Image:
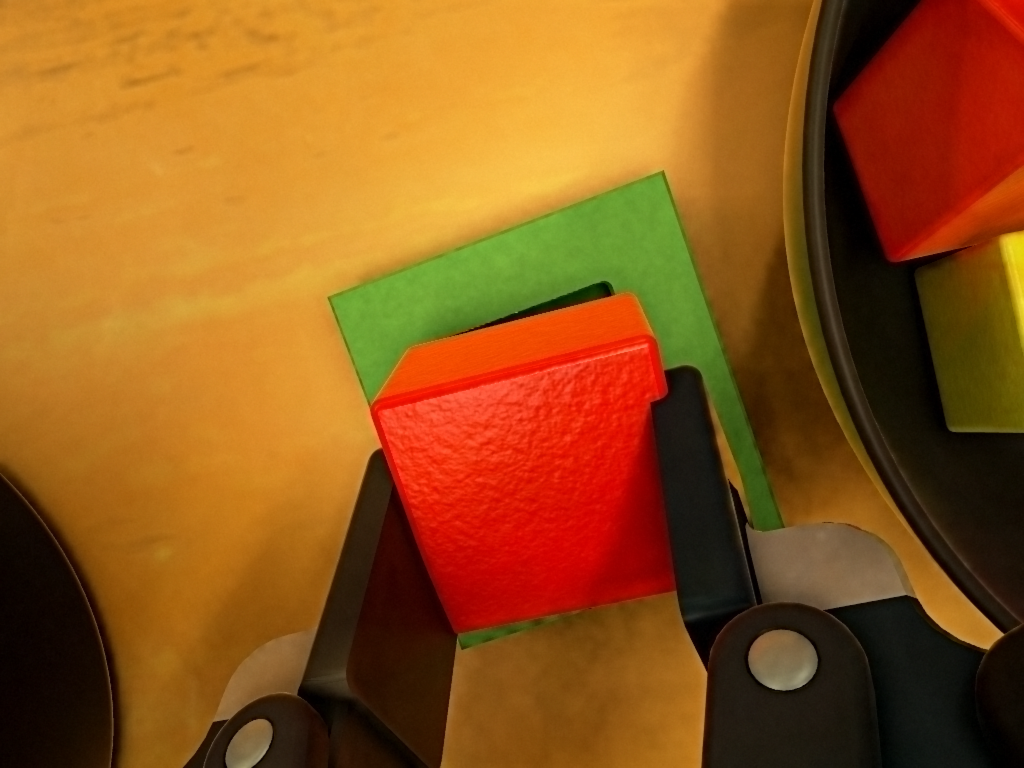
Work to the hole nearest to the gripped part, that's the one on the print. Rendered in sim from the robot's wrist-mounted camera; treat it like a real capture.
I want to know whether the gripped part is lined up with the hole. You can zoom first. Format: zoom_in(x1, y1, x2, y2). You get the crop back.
zoom_in(350, 250, 780, 680)
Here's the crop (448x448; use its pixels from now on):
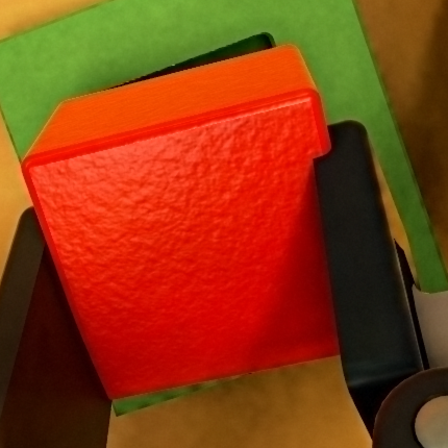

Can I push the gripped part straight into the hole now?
Not yet. Tilt the gripped part's rear end 13° toward the top of the picture, pivoting on its leading end. Turn it 5° anticlockwise, as seen from its rear end. Then push it straight in.

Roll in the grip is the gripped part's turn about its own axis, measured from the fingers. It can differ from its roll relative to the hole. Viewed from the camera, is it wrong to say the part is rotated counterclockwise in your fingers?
Yes

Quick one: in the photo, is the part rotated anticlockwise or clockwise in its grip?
It's rotated clockwise in its grip.
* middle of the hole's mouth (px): (205, 160)
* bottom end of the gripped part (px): (204, 181)
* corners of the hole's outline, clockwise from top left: (75, 100), (270, 29), (337, 221), (144, 286)
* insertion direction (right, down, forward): [0.07, -0.11, 0.99]
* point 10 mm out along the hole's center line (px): (204, 168)
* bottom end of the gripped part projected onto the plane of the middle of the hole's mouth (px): (206, 161)
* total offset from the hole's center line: 0.2 mm
